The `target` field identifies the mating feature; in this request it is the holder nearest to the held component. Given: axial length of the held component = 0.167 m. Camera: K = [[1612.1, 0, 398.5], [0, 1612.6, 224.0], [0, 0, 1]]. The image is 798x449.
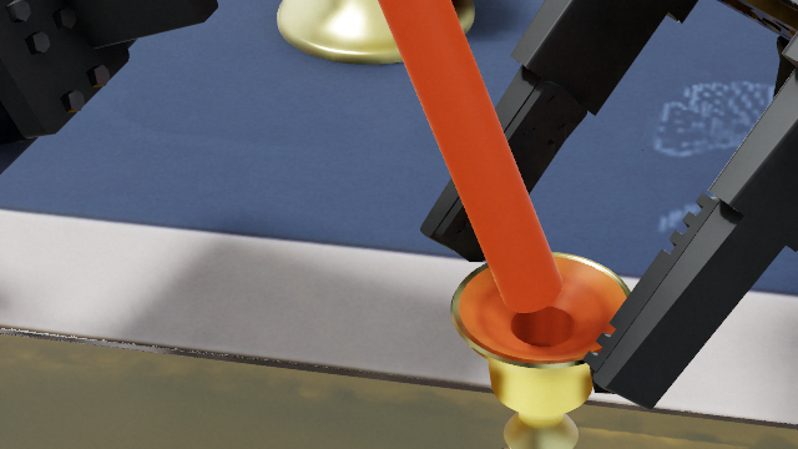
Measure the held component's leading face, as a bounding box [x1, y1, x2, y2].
[505, 275, 564, 315]
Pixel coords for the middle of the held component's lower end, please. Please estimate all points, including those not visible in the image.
(534,295)
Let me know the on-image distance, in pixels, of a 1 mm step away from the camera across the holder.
3.3
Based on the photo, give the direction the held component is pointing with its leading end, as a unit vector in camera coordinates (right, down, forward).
[0.36, 0.79, 0.49]
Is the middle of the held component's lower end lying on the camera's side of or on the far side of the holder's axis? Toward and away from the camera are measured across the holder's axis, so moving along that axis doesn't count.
camera's side
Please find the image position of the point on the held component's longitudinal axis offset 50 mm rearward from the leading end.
(442,67)
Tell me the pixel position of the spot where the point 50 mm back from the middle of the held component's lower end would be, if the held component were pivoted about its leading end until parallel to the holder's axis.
(538,58)
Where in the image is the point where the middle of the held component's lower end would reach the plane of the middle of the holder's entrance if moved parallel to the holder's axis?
(534,316)
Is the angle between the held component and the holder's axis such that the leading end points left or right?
right
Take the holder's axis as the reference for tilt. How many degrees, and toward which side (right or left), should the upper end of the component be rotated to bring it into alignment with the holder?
19.0° to the right
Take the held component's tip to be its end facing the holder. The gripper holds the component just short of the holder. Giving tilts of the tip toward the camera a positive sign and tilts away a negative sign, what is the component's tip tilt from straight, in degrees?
+1.8°
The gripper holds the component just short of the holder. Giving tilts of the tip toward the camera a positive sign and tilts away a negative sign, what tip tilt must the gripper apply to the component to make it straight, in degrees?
-1.8°
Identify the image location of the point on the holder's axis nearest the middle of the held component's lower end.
(543,283)
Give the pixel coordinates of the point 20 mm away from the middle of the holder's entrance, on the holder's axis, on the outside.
(545,218)
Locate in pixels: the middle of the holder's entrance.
(543,305)
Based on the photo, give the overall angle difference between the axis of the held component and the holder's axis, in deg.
19.1 degrees
